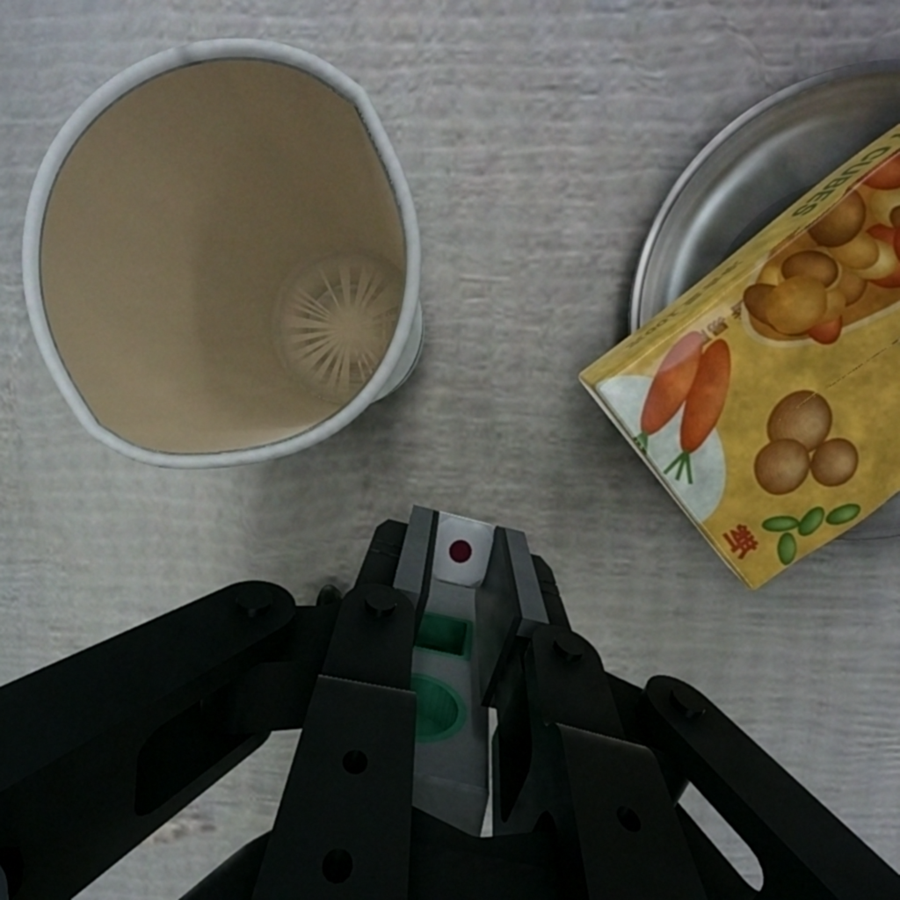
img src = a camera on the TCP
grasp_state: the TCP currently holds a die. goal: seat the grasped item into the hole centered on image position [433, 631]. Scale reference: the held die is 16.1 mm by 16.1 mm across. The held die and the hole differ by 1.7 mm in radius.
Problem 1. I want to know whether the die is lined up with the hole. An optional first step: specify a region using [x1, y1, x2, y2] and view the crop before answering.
[260, 490, 580, 810]
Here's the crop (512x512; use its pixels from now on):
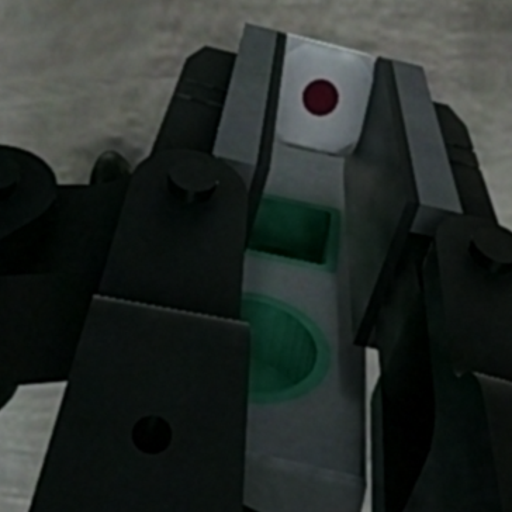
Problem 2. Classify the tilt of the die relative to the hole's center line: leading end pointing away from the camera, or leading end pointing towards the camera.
towards
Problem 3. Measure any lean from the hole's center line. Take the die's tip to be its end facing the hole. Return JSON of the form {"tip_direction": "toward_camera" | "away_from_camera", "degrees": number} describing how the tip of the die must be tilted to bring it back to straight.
{"tip_direction": "away_from_camera", "degrees": 13.4}
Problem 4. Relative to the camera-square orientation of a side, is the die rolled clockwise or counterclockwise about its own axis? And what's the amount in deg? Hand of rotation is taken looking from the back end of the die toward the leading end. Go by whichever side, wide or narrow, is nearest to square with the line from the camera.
counterclockwise, 8.3°
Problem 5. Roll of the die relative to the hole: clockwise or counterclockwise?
counterclockwise
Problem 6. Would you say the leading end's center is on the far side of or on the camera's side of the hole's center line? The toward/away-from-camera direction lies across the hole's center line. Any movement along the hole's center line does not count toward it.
camera's side
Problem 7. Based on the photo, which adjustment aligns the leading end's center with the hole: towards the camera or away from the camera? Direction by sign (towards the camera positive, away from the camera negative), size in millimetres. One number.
-12
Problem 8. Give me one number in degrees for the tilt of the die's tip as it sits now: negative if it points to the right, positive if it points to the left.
+3.4°
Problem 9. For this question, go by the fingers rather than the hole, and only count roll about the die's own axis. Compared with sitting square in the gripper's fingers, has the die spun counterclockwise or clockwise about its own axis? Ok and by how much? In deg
counterclockwise, 1.2°
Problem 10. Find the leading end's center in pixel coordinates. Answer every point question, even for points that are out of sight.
(302, 139)
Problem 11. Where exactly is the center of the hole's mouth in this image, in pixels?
(276, 226)
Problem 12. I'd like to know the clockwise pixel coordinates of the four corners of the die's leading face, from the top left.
(253, 120), (341, 141), (357, 160), (257, 136)
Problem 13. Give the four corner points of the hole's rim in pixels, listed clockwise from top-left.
(234, 191), (331, 211), (326, 265), (215, 241)
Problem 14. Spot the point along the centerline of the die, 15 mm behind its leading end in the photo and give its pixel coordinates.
(324, 50)
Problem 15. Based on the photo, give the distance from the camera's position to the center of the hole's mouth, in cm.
15.1 cm
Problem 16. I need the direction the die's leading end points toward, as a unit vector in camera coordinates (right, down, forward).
[-0.25, 0.96, -0.10]
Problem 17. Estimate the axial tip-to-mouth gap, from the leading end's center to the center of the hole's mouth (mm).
22 mm
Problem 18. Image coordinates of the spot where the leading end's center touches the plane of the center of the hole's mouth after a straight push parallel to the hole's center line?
(279, 262)
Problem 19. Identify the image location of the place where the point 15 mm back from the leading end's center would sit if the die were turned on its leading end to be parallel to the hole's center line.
(318, 52)
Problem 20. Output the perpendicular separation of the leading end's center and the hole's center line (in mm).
12 mm
